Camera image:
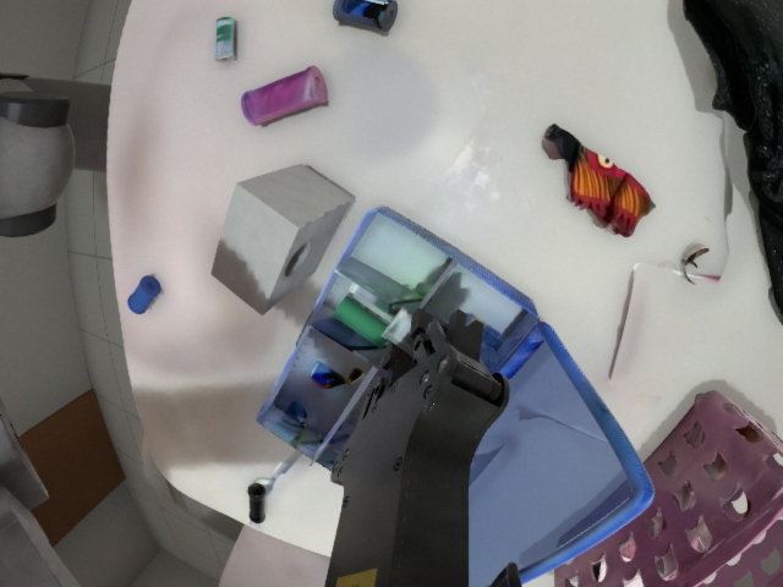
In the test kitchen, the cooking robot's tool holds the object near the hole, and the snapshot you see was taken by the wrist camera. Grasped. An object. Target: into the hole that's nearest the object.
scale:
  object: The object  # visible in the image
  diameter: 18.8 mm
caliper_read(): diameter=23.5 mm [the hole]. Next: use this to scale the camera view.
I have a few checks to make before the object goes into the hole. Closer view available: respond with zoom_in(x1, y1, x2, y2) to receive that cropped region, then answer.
zoom_in(230, 180, 440, 390)
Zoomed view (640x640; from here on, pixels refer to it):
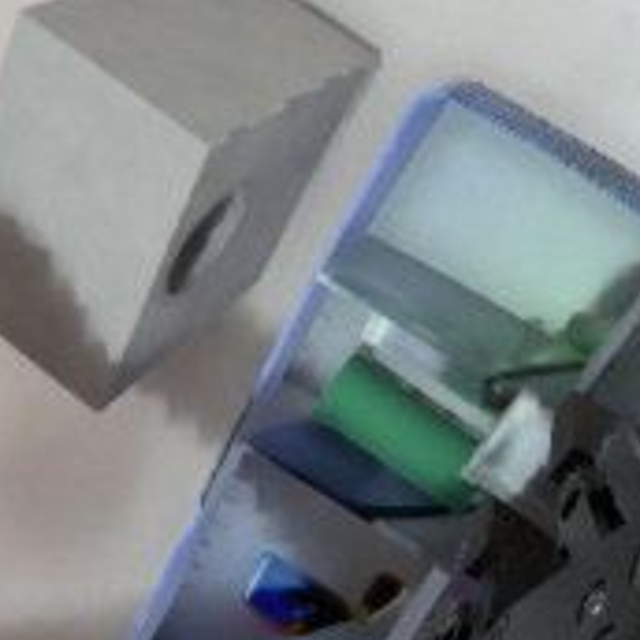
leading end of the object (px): [492, 430]
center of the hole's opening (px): [207, 242]
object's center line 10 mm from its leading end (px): [539, 464]
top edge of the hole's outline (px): [245, 189]
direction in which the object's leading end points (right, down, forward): [-0.81, -0.59, 0.01]
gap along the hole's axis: 61 mm
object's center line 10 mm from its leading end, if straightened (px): [539, 464]
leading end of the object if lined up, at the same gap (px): [483, 442]
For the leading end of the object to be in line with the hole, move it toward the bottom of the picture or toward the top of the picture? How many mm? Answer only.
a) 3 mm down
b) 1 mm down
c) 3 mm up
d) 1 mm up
a
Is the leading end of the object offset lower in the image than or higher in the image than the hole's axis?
higher
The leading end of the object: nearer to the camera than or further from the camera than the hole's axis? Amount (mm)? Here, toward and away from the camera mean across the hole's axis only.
Can't tell exactly from this view: probably between 9 mm nearer and 2 mm further. A closer look or another angle would help.
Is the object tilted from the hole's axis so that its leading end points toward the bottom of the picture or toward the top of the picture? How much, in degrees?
up, 1°
